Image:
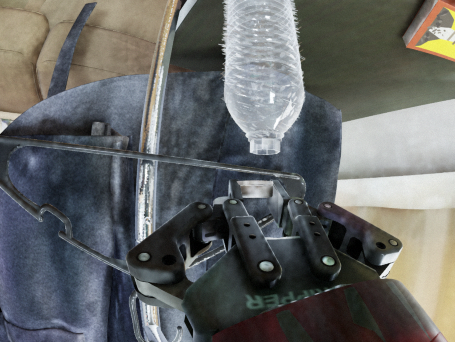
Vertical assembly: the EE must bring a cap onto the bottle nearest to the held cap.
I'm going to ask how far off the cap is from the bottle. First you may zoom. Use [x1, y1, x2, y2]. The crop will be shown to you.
[200, 110, 300, 210]
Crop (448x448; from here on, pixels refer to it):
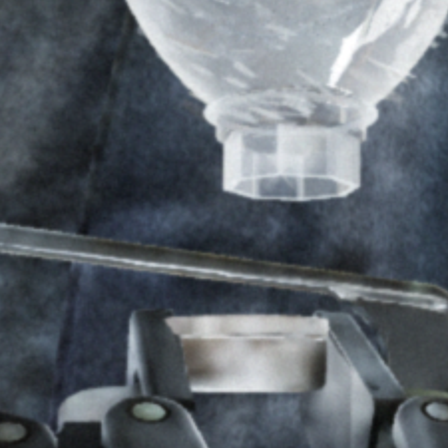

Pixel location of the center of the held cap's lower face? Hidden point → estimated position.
x=245, y=320

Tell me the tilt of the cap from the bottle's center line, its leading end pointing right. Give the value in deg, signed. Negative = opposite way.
-1

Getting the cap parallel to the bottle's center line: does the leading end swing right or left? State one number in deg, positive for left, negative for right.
-1

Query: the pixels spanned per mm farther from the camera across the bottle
1.2

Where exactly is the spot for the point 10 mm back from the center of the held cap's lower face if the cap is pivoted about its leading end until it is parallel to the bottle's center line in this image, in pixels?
x=243, y=378

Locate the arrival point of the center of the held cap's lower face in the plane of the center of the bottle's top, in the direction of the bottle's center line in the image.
x=247, y=193

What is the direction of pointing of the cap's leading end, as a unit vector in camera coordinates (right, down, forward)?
[0.01, -0.99, 0.10]

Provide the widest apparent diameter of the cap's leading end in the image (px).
166

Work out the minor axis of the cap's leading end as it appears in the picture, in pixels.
10

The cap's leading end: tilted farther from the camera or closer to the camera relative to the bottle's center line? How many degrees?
0°

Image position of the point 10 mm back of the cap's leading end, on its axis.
x=244, y=378

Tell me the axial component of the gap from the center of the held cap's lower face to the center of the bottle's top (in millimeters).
22
